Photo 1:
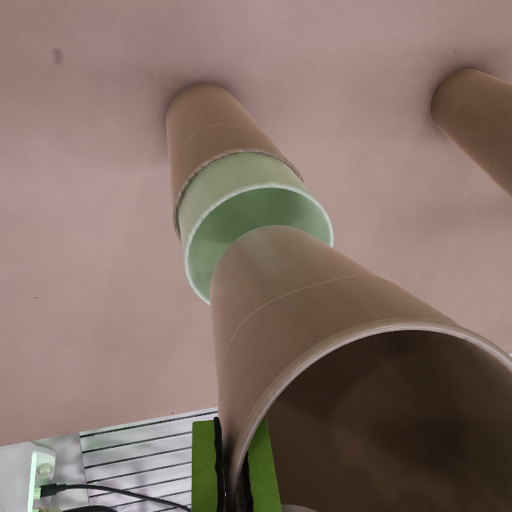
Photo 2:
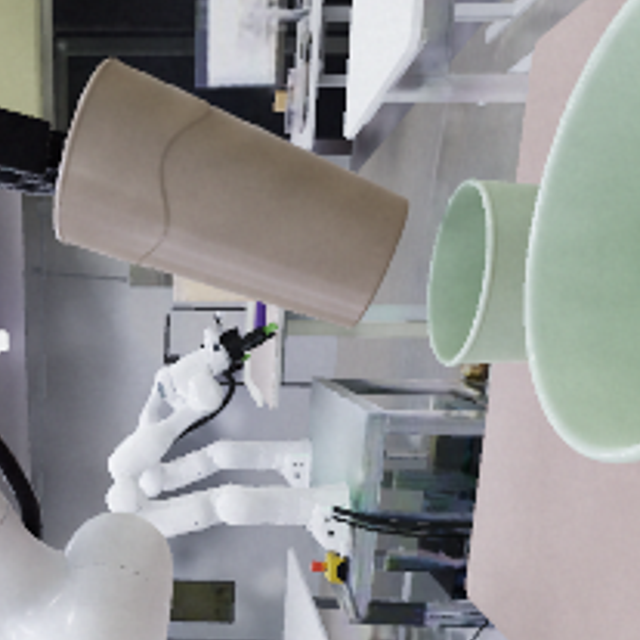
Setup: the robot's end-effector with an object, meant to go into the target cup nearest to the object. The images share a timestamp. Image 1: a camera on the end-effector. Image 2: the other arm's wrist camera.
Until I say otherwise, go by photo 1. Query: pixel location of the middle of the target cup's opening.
[261, 252]
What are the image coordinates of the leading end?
[273, 287]
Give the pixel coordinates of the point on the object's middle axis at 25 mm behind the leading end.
[284, 305]
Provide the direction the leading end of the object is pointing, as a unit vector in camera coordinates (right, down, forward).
[-0.16, -0.05, 0.99]
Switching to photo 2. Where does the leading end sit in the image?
[380, 266]
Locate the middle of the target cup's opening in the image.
[455, 275]
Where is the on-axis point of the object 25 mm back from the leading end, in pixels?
[334, 248]
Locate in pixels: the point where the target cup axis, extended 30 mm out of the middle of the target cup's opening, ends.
[394, 274]
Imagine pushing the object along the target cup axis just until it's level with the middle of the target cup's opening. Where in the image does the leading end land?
[454, 267]
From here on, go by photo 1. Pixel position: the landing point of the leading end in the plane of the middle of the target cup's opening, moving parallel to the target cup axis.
[256, 247]
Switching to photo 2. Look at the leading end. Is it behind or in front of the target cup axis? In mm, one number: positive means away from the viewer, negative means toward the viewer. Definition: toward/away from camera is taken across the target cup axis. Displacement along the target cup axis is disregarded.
3
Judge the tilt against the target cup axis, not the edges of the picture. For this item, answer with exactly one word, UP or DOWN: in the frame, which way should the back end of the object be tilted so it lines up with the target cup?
DOWN
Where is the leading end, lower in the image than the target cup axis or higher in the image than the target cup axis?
Higher
